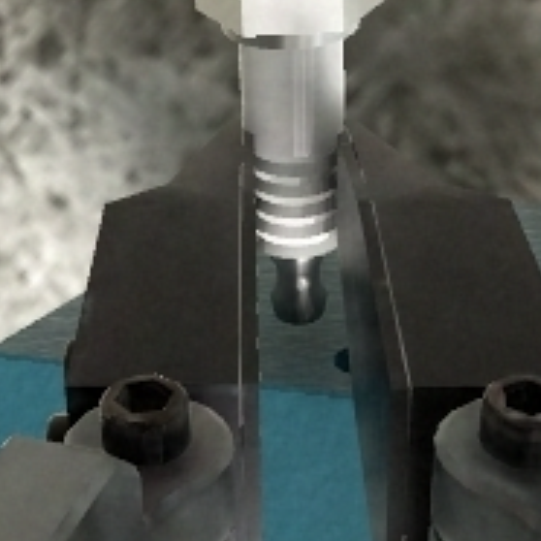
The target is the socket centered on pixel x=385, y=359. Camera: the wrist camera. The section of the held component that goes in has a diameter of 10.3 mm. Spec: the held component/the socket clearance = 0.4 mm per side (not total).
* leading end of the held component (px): (299, 310)
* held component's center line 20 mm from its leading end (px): (294, 150)
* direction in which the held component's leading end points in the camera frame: [0.06, 0.88, 0.47]
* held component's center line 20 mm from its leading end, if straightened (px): (291, 134)
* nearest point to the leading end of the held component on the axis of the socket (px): (384, 330)
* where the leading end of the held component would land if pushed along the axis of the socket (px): (300, 337)
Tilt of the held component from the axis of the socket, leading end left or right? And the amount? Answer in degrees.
1° left
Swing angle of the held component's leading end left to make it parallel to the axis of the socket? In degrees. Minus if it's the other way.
-1
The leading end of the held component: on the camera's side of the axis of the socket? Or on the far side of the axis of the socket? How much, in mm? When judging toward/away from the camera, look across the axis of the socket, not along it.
7.3 mm to the far side
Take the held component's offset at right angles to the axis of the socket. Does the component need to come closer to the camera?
Yes.
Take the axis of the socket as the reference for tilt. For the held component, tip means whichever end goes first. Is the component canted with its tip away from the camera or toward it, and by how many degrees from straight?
Tip away from the camera, 15°
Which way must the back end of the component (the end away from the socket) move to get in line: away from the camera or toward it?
Away from the camera
